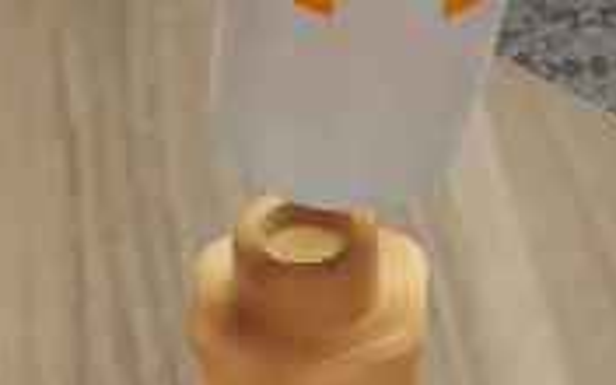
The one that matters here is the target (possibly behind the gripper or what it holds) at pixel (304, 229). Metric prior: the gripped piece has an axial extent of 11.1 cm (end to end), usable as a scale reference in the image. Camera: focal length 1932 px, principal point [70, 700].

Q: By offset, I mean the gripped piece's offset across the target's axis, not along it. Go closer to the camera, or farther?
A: Farther.
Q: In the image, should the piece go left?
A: Yes
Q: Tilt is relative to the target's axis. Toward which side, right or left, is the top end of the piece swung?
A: right
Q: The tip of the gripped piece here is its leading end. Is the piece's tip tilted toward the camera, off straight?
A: No.
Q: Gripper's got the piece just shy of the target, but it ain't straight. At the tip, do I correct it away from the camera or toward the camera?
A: Toward
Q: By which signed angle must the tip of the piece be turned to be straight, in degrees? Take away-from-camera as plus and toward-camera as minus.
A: -8°
